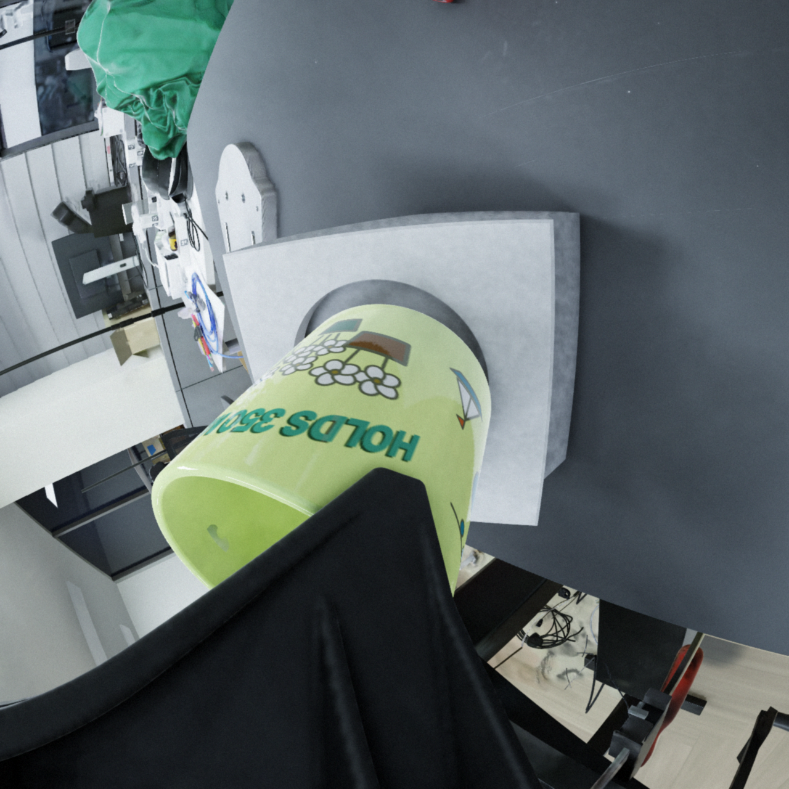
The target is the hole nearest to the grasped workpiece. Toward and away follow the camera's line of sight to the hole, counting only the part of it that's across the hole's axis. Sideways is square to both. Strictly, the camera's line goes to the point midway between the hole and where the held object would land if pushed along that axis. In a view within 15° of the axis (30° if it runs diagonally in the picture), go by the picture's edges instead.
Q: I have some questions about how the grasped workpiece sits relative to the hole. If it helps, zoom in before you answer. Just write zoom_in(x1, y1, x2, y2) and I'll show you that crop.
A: zoom_in(100, 150, 520, 570)
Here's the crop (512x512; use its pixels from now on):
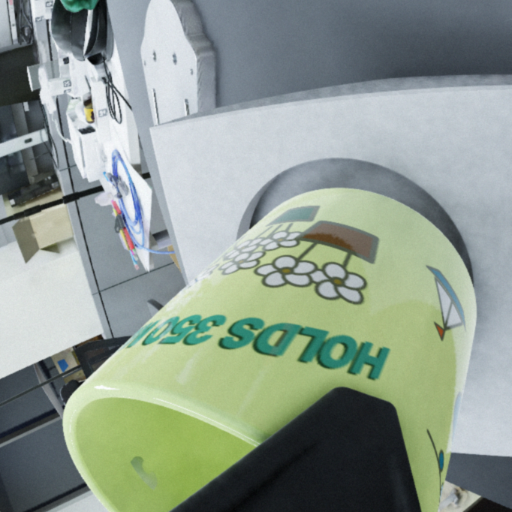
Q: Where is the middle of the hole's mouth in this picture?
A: [346, 282]
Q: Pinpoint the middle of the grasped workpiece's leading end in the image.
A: [354, 301]
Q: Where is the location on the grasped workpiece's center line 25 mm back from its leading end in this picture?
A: [330, 344]
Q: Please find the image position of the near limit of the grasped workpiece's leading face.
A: [416, 209]
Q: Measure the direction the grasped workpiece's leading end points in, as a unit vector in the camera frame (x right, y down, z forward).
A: [0.29, -0.52, 0.80]
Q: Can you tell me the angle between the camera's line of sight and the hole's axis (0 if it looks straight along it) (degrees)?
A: 32.7
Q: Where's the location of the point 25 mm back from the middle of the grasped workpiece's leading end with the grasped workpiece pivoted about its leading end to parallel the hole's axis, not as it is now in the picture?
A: [331, 340]
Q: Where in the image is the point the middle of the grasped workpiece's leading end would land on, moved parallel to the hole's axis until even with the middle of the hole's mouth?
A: [359, 293]
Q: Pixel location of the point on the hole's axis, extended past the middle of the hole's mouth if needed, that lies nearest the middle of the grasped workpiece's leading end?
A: [340, 290]
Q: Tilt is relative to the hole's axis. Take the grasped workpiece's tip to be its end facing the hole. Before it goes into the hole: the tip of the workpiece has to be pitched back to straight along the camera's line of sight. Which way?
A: Away from the lens
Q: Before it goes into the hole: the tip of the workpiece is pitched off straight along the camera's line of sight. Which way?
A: Toward the lens
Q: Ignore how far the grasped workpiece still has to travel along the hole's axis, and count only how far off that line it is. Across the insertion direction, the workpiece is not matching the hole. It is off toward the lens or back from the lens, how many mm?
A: Back from the lens, 0.8 mm.
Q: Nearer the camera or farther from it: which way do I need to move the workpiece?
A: Nearer the camera.
